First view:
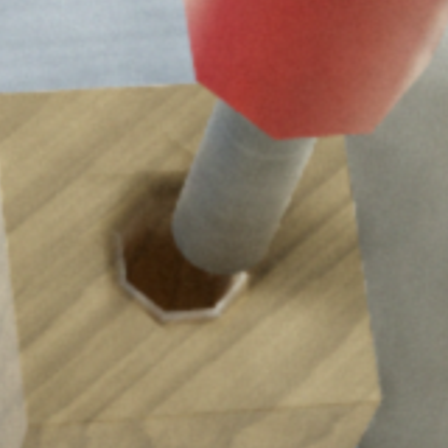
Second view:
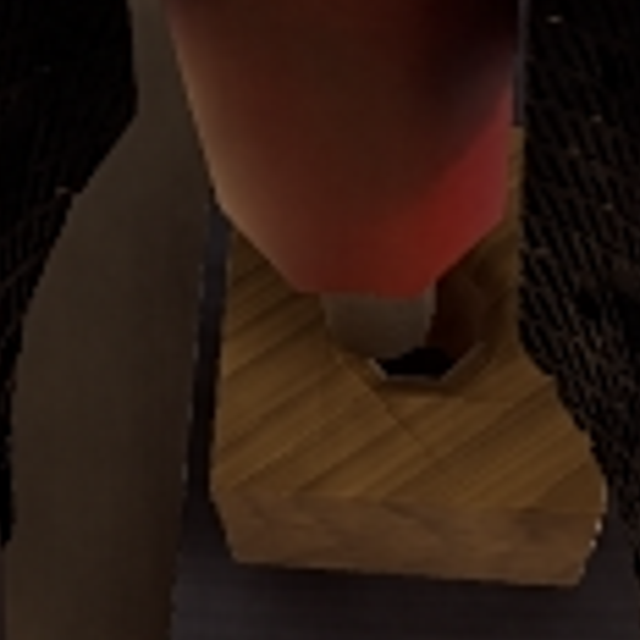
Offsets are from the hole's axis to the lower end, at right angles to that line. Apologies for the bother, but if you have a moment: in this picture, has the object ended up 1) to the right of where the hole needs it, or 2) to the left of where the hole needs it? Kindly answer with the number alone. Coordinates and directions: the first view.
1
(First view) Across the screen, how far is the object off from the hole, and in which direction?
2.3 mm to the right
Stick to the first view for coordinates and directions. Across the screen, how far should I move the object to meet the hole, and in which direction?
2.3 mm to the left
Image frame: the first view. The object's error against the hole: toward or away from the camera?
Away
